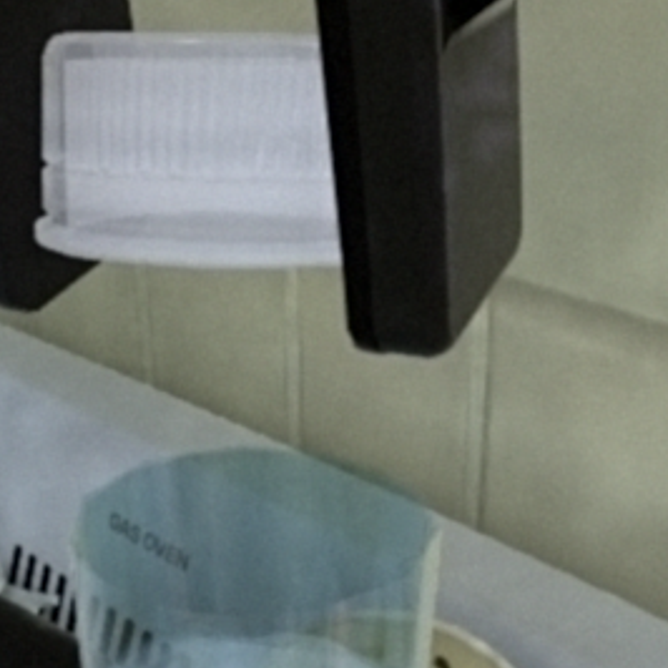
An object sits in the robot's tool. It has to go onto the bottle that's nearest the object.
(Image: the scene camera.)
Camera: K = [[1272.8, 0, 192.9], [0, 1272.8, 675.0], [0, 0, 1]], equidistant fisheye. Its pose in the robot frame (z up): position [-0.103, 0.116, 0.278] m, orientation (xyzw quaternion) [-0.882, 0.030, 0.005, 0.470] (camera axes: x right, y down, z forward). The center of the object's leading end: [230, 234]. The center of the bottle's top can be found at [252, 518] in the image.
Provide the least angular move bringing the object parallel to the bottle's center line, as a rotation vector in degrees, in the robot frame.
[5, -3, 0]
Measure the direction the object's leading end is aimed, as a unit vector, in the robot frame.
[-0.05, -0.09, -1.00]
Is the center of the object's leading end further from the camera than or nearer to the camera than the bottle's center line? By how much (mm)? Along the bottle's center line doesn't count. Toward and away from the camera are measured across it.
16.9 mm further
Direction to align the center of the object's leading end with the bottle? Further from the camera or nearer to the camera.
Nearer
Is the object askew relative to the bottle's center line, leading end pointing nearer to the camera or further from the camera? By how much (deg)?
5 degrees nearer
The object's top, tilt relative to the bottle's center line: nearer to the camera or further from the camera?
Further
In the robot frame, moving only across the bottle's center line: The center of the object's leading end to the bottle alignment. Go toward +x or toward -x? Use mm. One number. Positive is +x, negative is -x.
-0.2
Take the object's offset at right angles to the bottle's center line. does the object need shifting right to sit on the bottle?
yes
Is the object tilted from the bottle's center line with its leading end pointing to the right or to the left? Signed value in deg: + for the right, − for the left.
-2
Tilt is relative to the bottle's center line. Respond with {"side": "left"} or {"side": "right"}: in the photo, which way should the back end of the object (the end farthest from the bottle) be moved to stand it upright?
{"side": "left"}
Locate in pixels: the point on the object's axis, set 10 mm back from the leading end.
[232, 100]
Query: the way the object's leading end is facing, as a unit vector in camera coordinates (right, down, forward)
[-0.01, 0.87, 0.48]
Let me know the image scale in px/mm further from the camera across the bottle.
6.8
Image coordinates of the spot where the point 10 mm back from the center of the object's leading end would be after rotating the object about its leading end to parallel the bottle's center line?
[226, 101]
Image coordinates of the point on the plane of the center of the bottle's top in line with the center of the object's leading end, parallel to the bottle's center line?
[235, 421]
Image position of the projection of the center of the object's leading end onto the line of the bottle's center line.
[248, 300]
